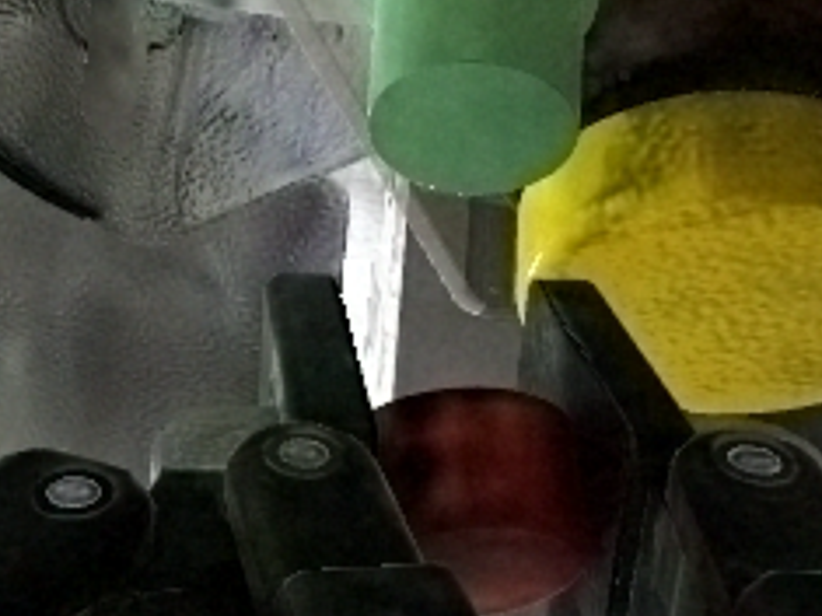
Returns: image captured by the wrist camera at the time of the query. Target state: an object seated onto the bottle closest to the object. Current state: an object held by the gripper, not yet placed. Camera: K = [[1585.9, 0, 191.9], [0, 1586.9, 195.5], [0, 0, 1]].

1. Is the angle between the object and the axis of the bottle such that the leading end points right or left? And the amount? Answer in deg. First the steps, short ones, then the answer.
Leading end at [449, 446]
10 mm back along its center line: [462, 541]
If it were straight, that would be at [443, 541]
The difference has a component of 18.7 px right
At about 10.85 px/mm, that's 18.7 / 10.85 = 1.7 mm
Its back end leans asin(1.7 / 10) = 10° that way, so its leading end points left
Final answer: 10° left

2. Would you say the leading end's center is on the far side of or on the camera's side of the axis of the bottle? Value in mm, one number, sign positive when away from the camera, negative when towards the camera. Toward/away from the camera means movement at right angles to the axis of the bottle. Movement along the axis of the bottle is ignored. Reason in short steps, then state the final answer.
Leading end at [449, 446], bottle at [471, 132]
Gap along the axis ≈ 29.9 mm
Pushed straight on, it lands at [462, 201]
Its miss has a component of 69.5 px away from the camera
Scale that way ≈ 5.87 px/mm
Offset = 69.5 / 5.87 = 11.8 mm
Final answer: 11.8

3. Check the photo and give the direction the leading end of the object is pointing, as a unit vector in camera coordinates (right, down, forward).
[-0.03, -0.80, 0.60]

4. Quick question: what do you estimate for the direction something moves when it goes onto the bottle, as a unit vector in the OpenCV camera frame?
[0.14, -0.80, 0.59]
